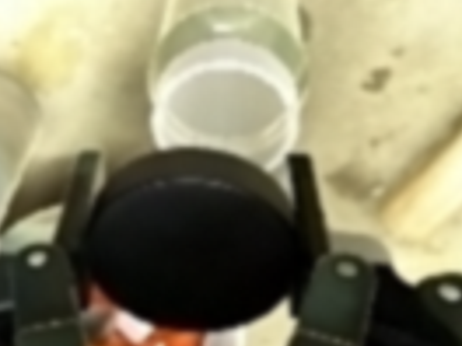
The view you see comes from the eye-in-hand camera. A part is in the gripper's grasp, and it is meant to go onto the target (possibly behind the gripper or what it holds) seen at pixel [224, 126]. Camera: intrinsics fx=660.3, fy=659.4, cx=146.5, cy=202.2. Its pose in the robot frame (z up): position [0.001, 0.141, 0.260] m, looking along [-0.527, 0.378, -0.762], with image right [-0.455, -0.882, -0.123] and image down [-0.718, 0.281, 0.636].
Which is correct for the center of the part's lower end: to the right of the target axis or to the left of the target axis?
Left

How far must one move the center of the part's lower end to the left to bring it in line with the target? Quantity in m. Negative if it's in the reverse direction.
-0.0057

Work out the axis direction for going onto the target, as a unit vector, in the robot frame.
[0.00, 0.00, -1.00]

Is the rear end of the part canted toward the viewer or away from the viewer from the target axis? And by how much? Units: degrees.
1° toward

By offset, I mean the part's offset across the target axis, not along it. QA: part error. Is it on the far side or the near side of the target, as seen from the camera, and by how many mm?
Far side, 7.3 mm

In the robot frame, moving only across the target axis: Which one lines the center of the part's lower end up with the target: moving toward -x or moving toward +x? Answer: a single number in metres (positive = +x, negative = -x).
0.0038

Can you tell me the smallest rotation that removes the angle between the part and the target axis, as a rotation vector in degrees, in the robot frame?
[-1, 0, 0]
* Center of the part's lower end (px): (193, 231)
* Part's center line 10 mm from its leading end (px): (190, 260)
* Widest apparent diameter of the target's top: 147 px
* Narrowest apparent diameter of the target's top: 123 px
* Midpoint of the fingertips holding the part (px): (195, 176)
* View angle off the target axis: 33°
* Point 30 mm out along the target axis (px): (219, 194)
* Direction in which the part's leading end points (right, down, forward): [0.11, -0.63, 0.77]
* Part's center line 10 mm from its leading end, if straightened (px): (190, 260)
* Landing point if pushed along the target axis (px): (201, 146)
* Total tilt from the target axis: 1°
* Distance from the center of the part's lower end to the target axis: 0.0093 m
